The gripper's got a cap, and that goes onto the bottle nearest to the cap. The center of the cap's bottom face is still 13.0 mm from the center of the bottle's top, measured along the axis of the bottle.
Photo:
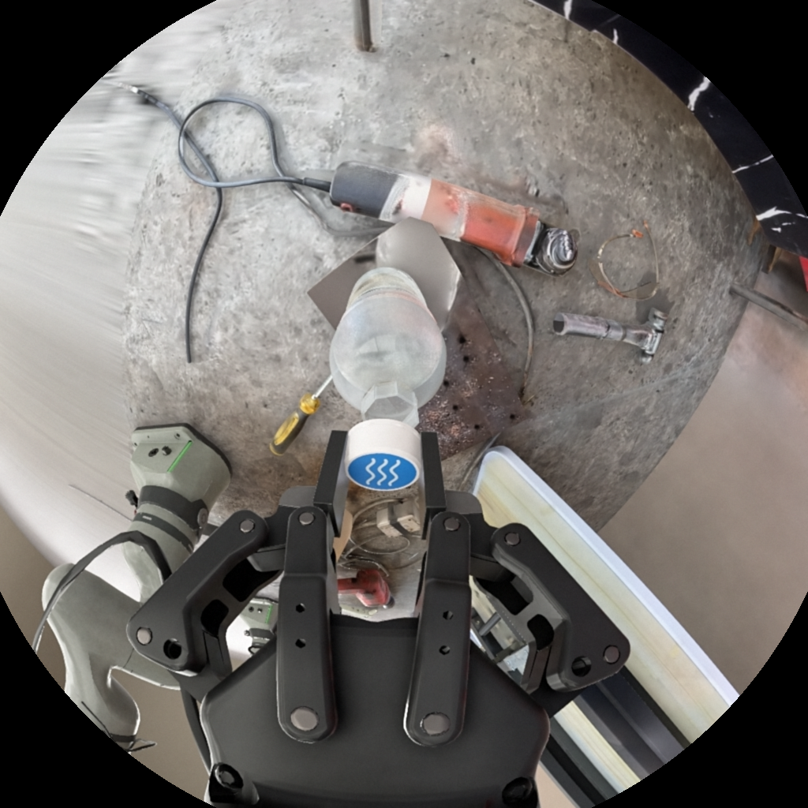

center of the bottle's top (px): (390, 417)
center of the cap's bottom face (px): (384, 444)
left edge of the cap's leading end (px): (346, 443)
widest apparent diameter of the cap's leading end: 76 px
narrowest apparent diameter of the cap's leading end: 46 px
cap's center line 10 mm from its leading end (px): (382, 464)
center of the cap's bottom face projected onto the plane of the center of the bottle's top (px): (383, 425)
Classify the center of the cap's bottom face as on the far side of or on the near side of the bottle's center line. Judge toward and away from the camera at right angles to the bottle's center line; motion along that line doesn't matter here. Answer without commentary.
far side
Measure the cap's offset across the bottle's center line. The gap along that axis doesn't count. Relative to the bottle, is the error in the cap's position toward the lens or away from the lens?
Away from the lens
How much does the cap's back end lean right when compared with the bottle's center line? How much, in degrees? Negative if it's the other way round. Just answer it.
-4
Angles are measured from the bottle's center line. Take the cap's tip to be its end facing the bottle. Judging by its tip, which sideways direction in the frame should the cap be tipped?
Left
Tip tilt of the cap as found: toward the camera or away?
As found, the tip is tilted 11° toward the camera.
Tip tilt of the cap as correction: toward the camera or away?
As correction, the tip should be tilted 11° away from the camera.
